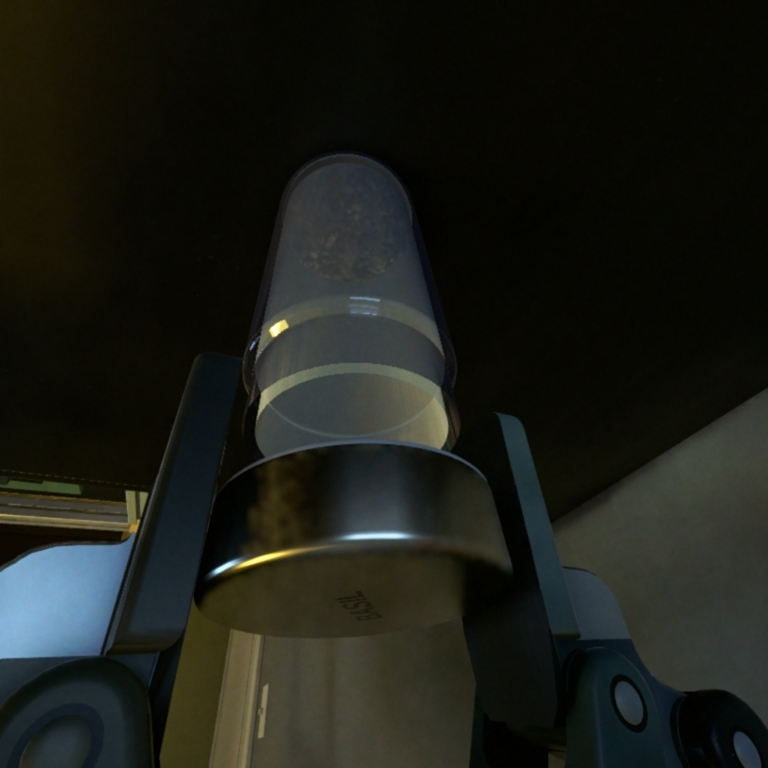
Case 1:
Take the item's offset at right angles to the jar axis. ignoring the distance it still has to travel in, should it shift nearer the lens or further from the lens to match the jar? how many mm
nearer the lens, 2.3 mm
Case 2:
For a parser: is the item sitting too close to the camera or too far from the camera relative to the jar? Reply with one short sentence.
It is too far from the camera.
